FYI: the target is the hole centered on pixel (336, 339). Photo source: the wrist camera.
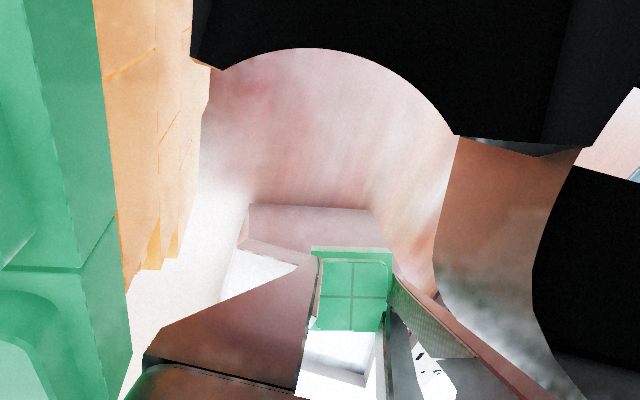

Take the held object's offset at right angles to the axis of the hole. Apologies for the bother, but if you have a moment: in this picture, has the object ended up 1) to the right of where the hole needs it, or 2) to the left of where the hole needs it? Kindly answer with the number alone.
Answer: 1
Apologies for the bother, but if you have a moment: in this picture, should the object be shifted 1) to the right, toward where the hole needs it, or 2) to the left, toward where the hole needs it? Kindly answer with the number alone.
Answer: 2
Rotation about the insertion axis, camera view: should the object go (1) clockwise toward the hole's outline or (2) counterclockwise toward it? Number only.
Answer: 1
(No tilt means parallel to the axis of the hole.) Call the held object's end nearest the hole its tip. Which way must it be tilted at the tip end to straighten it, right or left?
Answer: right
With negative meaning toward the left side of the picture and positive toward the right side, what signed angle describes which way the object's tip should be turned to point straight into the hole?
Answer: +4°
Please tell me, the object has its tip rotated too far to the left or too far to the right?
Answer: Too far to the left.
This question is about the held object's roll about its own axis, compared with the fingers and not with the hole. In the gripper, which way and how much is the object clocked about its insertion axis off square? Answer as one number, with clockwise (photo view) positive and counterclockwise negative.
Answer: -12°
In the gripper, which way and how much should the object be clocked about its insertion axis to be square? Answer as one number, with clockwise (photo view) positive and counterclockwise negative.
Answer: 12°
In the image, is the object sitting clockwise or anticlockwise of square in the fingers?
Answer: anticlockwise
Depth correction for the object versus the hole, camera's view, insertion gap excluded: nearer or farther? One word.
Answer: farther
